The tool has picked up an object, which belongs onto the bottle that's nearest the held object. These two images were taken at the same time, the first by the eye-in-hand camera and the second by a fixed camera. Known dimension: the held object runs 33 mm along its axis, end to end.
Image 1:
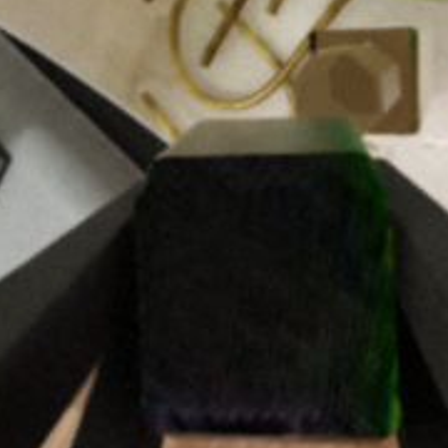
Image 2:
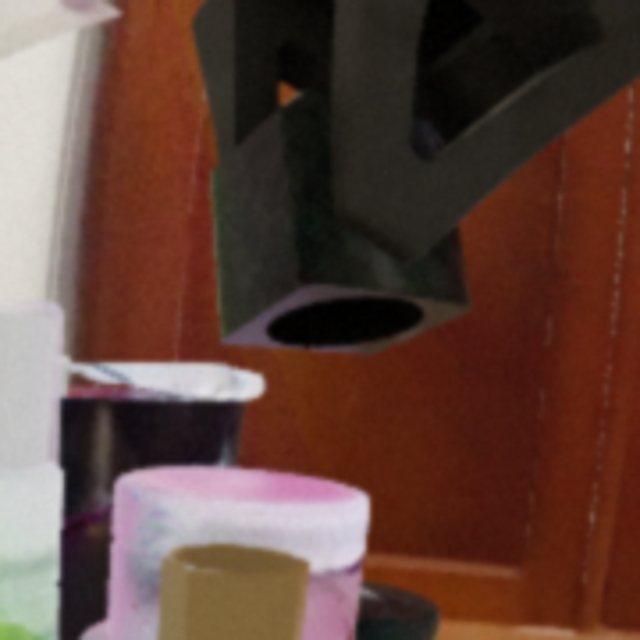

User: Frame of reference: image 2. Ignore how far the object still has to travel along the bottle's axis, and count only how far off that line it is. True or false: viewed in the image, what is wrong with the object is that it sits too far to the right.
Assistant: True
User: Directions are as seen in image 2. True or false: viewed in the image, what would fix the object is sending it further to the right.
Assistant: False
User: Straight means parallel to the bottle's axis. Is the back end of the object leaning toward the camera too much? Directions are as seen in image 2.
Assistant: No
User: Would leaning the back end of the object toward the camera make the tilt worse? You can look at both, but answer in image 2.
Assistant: No
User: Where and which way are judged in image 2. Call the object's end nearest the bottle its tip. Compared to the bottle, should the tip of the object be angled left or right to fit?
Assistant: Left.
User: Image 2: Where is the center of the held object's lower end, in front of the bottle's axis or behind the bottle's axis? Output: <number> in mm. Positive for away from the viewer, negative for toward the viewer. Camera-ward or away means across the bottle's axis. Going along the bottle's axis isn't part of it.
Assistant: 6
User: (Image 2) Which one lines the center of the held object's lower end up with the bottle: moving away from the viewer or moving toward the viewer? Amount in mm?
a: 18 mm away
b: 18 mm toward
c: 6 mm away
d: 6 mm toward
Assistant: d
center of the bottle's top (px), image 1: (336, 95)
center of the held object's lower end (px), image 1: (274, 208)
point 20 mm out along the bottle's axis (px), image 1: (311, 109)
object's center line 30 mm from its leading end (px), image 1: (265, 295)
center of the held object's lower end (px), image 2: (345, 323)
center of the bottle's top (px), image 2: (236, 558)
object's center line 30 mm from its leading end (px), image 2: (328, 160)
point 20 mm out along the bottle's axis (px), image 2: (248, 431)
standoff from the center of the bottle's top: 38 mm
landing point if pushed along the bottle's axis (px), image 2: (316, 558)
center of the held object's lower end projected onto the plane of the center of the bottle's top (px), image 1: (332, 153)
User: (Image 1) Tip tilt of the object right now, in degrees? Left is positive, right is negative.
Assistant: +19.1°
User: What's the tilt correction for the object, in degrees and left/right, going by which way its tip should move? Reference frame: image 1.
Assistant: 19.1° right
